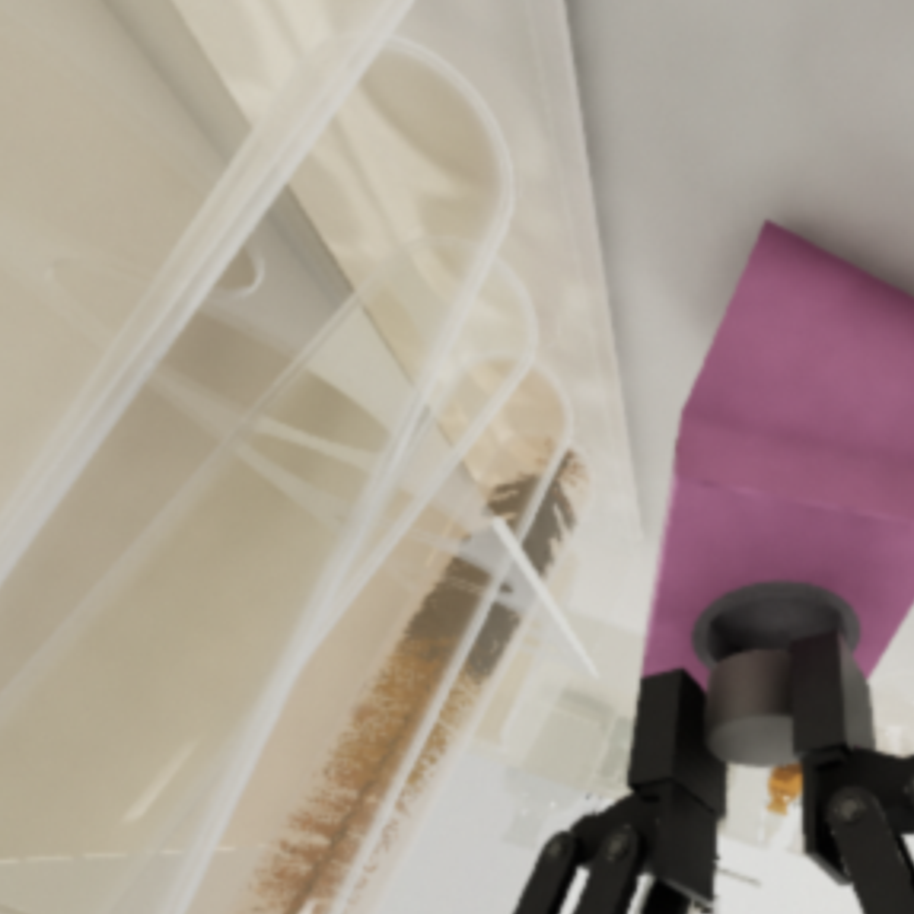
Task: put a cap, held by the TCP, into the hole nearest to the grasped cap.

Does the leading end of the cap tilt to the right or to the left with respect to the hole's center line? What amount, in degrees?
right, 1°
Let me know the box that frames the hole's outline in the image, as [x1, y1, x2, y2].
[705, 591, 846, 681]
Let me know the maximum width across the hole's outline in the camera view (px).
141 px
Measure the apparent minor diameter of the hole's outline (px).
89 px
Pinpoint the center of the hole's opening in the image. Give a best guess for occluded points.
(776, 639)
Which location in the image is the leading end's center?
(765, 680)
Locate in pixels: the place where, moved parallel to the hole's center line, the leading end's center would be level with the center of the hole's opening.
(763, 640)
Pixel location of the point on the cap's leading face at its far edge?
(767, 708)
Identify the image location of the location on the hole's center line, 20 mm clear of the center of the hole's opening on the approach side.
(782, 734)
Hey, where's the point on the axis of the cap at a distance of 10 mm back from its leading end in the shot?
(766, 731)
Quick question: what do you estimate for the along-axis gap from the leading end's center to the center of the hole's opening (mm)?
8.8 mm
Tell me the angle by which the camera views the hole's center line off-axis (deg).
51°
